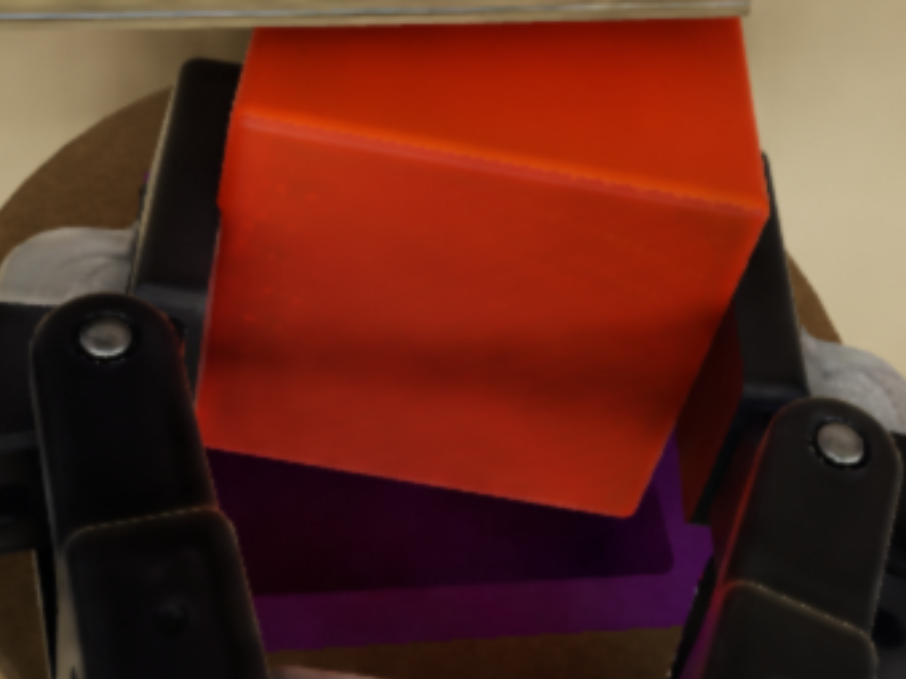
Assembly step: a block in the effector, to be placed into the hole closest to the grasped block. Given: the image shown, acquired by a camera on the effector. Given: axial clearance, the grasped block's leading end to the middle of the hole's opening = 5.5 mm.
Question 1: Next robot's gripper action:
Swing the block's back end 5 deg closer to the camera, pivoting on its leading end. Turn it 12 deg counterclockwise, as seen from its back end. Move the block 5 mm closer to the camera. Then guide it straight in.

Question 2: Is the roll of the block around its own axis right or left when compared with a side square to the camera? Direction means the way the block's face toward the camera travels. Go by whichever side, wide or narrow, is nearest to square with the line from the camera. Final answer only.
Right
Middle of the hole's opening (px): (414, 373)
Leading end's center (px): (425, 312)
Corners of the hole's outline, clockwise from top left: (188, 202), (583, 200), (677, 573), (194, 599)
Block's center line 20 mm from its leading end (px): (457, 197)
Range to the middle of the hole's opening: 20.2 cm
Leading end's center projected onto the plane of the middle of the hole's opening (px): (419, 338)
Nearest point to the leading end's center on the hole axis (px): (420, 347)
